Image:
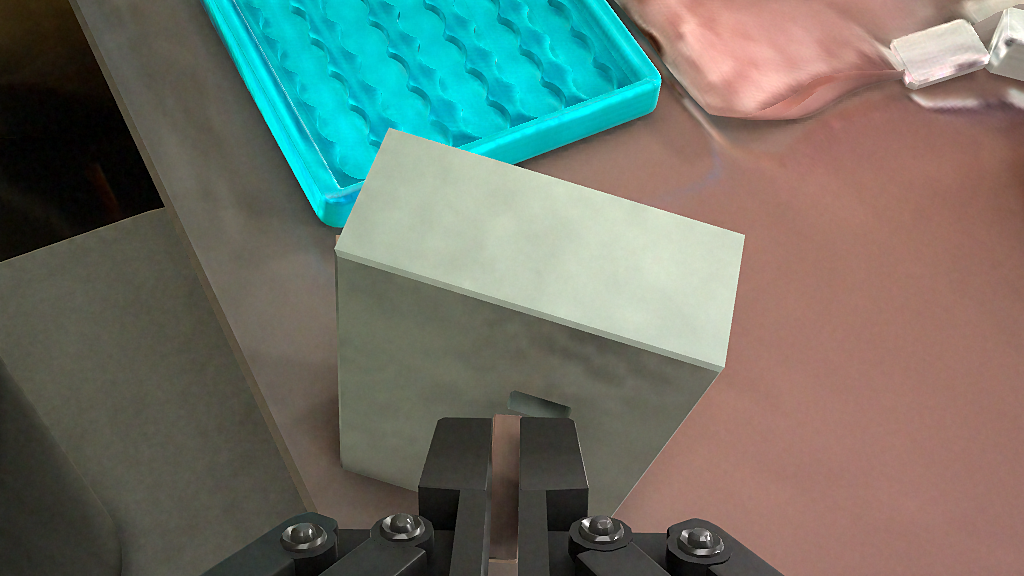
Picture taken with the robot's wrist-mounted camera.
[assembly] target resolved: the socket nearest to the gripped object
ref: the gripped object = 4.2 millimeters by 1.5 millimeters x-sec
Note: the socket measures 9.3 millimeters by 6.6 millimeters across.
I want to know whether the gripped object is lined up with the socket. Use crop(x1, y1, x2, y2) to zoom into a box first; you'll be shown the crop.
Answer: crop(380, 266, 690, 576)
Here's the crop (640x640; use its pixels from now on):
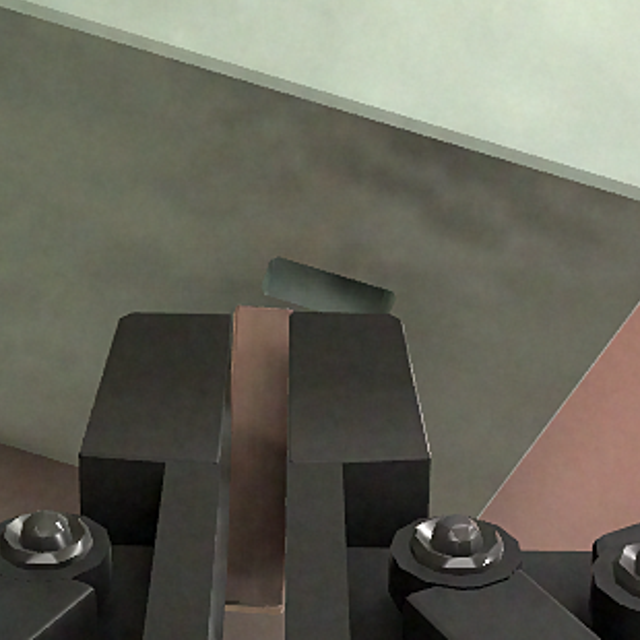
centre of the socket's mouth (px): (327, 293)
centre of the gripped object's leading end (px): (264, 310)
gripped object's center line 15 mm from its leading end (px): (255, 512)
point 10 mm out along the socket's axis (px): (293, 420)
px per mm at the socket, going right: 14.0
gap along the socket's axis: 2.5 mm
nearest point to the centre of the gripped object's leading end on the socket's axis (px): (319, 324)
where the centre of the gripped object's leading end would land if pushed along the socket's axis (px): (273, 279)
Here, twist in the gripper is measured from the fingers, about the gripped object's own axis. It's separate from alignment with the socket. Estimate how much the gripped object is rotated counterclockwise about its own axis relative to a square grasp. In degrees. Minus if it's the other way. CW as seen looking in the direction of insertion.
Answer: -5
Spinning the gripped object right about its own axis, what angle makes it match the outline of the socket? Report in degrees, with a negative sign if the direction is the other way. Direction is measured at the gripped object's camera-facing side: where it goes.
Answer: 2
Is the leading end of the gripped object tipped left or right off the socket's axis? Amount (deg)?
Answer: 12° left
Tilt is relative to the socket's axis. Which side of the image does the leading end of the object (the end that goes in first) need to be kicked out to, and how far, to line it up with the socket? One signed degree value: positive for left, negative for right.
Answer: -12°
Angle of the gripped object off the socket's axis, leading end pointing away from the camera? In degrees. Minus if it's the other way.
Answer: 3
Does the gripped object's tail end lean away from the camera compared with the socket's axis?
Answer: no
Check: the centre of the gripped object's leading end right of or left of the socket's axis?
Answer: left
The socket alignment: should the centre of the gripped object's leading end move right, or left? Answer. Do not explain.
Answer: right
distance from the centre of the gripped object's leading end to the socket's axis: 4.0 mm
